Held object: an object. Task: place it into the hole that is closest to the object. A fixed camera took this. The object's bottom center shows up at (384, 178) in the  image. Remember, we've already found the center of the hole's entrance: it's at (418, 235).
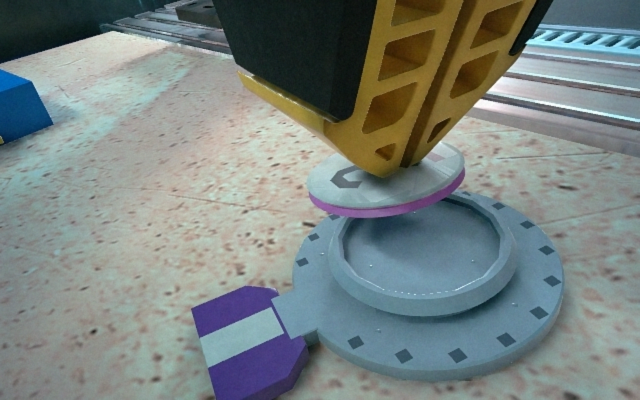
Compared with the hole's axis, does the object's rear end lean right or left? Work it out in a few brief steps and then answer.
Bottom at (384, 178)
10 mm back along its center line: (378, 143)
If it were straight, that would be at (381, 144)
The difference has a component of 2.5 px left
At about 4.07 px/mm, that's 2.5 / 4.07 = 0.6 mm
Its rear end leans asin(0.6 / 10) = 3° that way, so its bottom points right
Answer: left
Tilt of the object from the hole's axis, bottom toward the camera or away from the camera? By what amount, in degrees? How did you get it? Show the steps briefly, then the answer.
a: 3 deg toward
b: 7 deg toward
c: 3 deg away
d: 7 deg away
If it were straight, the object would be seen about 58° from end-on
It's seen about 65° from end-on
Its rear end leans 65 - 58 = 7° away from the camera, so its bottom points toward the camera
Answer: b
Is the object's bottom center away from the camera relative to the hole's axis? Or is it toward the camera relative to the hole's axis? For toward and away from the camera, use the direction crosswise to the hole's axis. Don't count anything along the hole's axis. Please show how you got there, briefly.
Bottom at (384, 178), hole at (418, 235)
Gap along the axis ≈ 16.3 mm
Pushed straight in, it lands at (389, 228)
Its miss has a component of 8.4 px away from the camera
Scale that way ≈ 2.28 px/mm
Offset = 8.4 / 2.28 = 3.7 mm
Answer: away
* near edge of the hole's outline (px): (424, 293)
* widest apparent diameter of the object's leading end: 158 px
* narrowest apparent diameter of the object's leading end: 68 px
